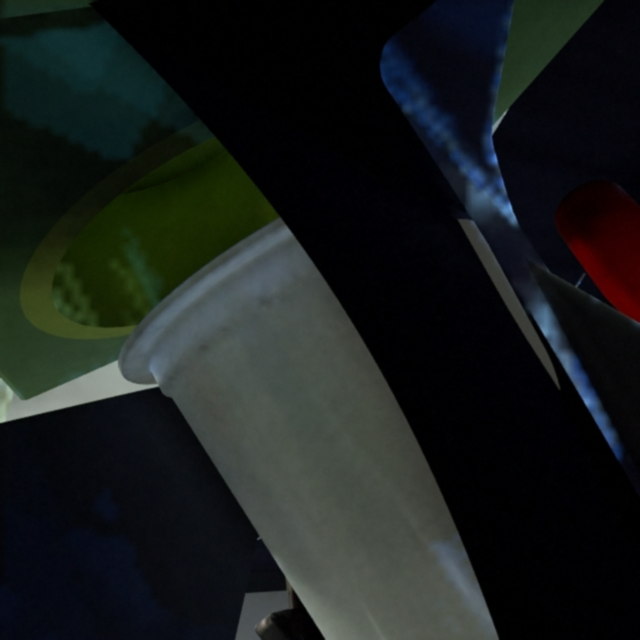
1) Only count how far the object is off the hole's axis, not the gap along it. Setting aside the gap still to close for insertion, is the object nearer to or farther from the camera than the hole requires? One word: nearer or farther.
nearer
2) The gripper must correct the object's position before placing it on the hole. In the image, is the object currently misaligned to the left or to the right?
To the right
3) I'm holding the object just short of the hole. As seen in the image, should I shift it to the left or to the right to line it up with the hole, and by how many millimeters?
To the left, 5 mm
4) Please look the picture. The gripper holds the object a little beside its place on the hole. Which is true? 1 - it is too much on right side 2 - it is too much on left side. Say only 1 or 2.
1
